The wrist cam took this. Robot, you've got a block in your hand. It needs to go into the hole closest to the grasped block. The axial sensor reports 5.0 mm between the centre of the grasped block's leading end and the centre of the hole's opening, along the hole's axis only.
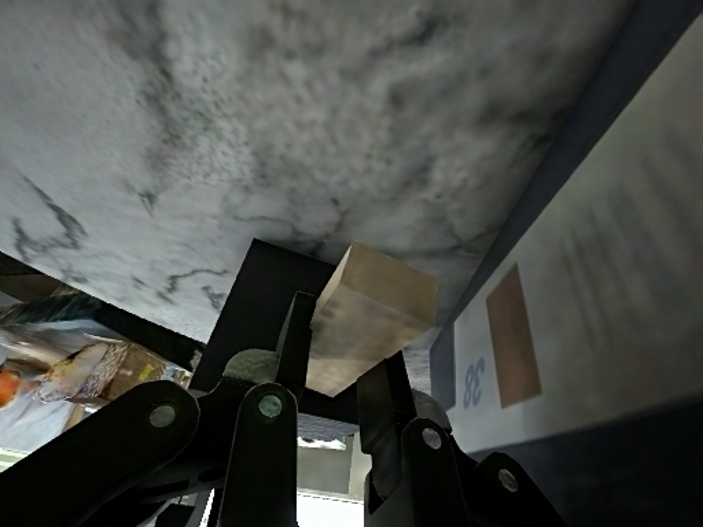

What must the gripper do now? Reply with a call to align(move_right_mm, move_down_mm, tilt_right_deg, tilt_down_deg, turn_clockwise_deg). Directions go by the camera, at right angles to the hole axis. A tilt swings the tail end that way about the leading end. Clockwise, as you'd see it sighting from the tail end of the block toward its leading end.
align(0.0, 0.4, 0, 0, -8)
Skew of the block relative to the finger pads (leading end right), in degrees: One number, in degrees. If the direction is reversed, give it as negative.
0
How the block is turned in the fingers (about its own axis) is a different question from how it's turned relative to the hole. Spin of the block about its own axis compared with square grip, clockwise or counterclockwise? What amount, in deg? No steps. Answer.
8° clockwise
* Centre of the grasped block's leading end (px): [311, 370]
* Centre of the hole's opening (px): [308, 374]
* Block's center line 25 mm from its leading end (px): [329, 350]
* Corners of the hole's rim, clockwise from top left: [282, 347], [340, 363], [334, 402], [271, 388]
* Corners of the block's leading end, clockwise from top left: [290, 344], [342, 365], [333, 398], [277, 376]
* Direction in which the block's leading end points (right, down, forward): [-0.37, 0.56, 0.74]
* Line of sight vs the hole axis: 21°
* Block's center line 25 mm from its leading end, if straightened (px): [329, 350]
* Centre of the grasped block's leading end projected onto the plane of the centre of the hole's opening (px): [308, 373]
